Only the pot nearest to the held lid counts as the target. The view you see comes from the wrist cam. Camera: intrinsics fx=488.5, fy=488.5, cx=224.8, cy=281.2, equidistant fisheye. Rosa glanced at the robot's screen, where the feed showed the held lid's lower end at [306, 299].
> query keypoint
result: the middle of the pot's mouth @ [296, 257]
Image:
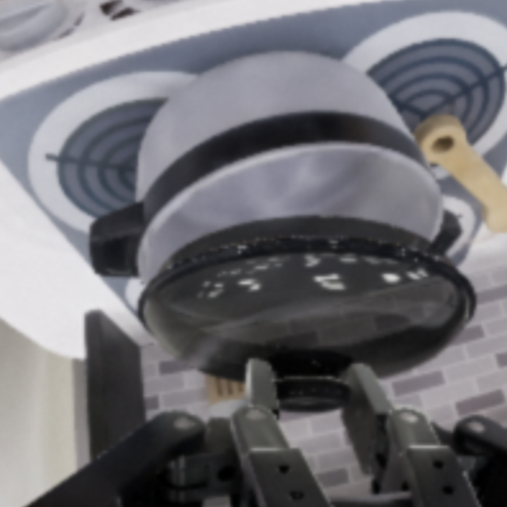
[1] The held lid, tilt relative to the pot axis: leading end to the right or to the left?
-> Right
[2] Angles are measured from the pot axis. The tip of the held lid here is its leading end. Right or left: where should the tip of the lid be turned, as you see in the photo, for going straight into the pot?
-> left
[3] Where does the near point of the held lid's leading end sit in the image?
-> [286, 215]
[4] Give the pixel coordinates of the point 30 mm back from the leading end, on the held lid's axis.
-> [307, 379]
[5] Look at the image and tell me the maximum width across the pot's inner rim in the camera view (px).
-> 297 px
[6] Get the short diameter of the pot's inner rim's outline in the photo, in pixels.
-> 154 px
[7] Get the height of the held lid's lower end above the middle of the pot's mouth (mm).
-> 22 mm
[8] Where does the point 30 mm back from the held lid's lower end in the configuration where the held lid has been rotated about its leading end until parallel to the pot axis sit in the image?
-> [324, 377]
